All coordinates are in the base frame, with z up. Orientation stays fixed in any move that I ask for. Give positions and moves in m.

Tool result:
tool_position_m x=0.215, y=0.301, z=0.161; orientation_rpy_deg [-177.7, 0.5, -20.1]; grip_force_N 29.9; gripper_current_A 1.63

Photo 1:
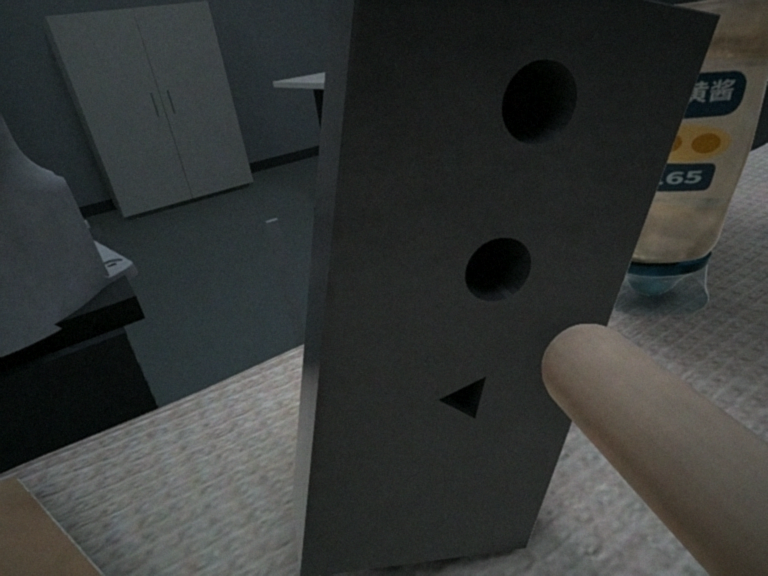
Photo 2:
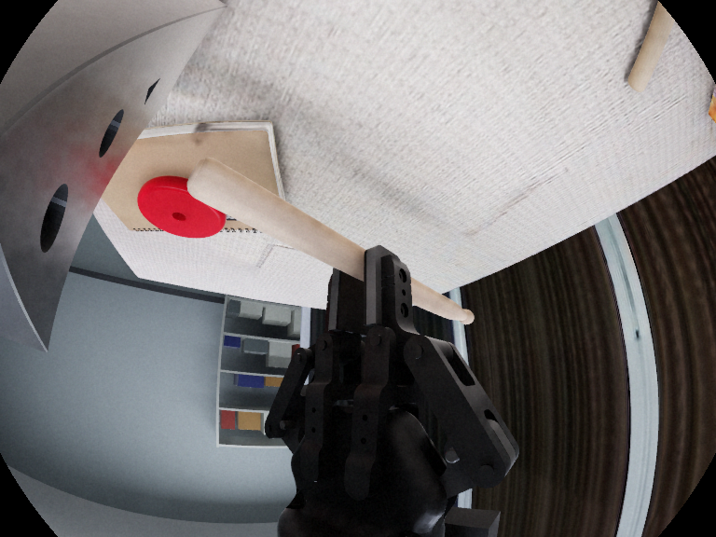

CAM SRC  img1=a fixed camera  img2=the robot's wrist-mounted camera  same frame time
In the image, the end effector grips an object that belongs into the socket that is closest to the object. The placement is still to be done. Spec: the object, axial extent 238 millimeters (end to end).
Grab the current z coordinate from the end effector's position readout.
0.161 m
